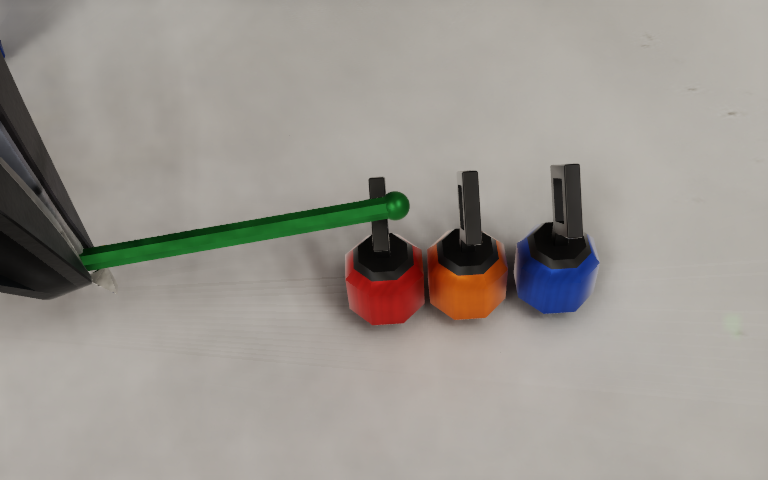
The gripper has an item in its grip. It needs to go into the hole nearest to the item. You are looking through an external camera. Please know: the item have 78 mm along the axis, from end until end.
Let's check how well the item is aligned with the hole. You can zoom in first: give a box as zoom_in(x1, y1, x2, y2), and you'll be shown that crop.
zoom_in(200, 50, 500, 350)
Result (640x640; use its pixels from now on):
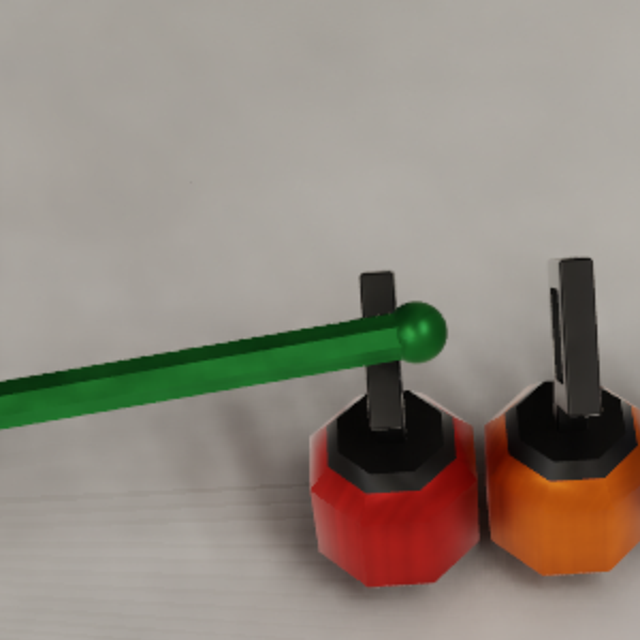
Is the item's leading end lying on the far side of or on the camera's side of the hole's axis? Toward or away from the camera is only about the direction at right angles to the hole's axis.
Camera's side
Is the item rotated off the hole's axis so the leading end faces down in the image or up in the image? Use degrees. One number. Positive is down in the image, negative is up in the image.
-6
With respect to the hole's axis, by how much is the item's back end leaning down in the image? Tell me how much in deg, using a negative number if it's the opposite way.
6
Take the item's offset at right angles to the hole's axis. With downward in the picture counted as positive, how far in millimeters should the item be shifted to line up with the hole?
+1.4 mm
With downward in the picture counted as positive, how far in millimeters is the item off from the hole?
-1.4 mm
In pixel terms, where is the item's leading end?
(447, 327)
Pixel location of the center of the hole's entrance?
(557, 335)
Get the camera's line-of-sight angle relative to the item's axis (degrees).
84 degrees
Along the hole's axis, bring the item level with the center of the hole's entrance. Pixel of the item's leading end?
(563, 319)
